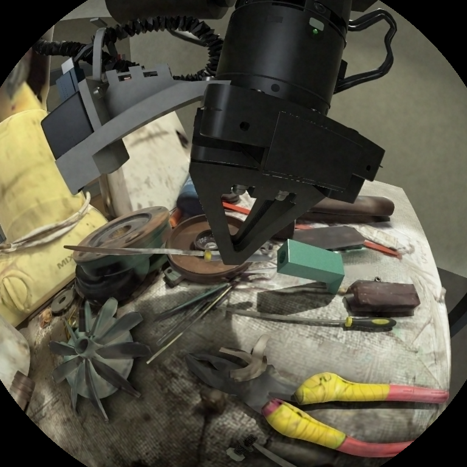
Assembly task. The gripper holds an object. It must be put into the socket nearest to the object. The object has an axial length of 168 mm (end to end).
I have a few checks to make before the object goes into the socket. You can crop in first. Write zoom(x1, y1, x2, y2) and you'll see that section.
zoom(240, 210, 340, 310)
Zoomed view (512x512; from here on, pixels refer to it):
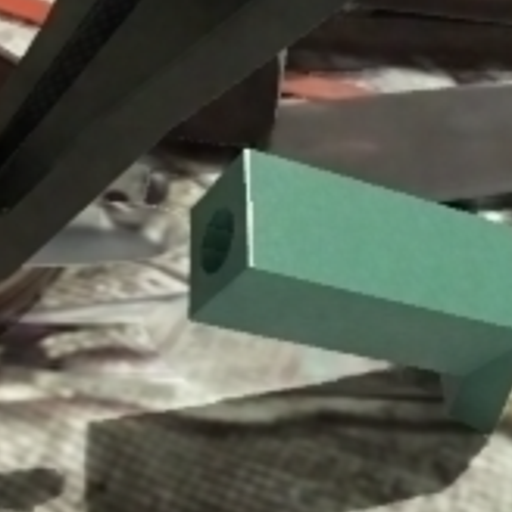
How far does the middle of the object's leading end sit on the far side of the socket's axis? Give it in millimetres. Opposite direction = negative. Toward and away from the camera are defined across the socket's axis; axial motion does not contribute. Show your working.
Leading end at [186, 231], socket at [217, 240]
Gap along the axis ≈ 3.7 mm
Pushed straight in, it lands at [207, 236]
Its miss has a component of 9.9 px away from the camera
Scale that way ≈ 2.69 px/mm
Offset = 9.9 / 2.69 = 3.7 mm
Answer: 3.7
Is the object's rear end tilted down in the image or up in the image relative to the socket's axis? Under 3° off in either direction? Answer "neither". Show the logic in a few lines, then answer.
Leading end at [186, 231]
10 mm back along its center line: [125, 231]
If it were straight, that would be at [125, 216]
The difference has a component of 15.3 px down in the image
At about 6.77 px/mm, that's 15.3 / 6.77 = 2.3 mm
Its rear end leans asin(2.3 / 10) = 13° that way, so its leading end points up in the image
Answer: Down
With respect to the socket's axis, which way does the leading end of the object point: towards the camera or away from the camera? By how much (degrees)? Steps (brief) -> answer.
Leading end at [186, 231]
10 mm back along its center line: [125, 231]
If it were straight, that would be at [125, 216]
The difference has a component of 2.2 px towards the camera
At about 2.19 px/mm, that's 2.2 / 2.19 = 1.0 mm
Its rear end leans asin(1.0 / 10) = 6° that way, so its leading end points away from the camera
Answer: 6° away
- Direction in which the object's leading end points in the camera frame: [0.97, 0.03, 0.25]
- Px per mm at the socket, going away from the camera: 2.7
